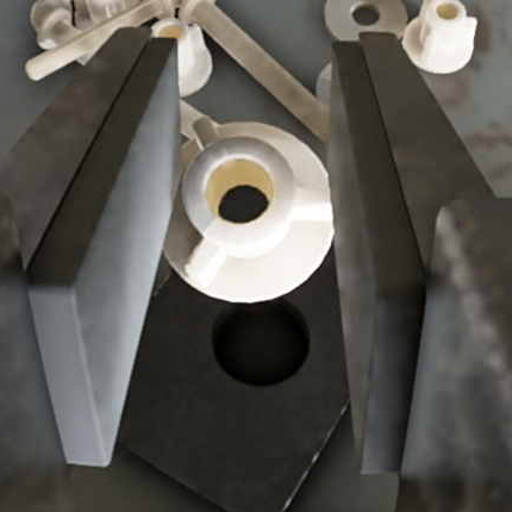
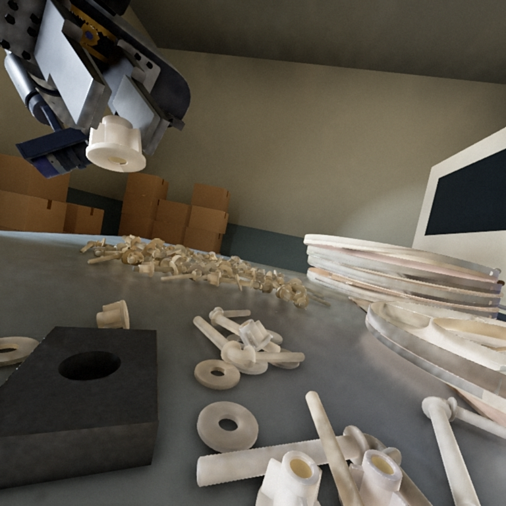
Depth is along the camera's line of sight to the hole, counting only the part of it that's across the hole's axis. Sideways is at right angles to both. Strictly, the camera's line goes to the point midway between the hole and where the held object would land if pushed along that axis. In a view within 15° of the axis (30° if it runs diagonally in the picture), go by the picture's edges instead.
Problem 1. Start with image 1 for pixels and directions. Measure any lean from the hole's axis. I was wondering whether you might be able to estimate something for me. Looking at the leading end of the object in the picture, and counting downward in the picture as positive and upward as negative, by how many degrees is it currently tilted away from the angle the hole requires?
-17°
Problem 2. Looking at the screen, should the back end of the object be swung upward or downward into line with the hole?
upward
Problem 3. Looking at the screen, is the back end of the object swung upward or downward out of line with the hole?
downward
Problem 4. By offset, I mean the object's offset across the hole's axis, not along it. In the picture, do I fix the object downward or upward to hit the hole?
Fix it upward in the picture.
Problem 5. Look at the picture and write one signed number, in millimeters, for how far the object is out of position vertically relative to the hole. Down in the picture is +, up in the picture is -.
+8 mm
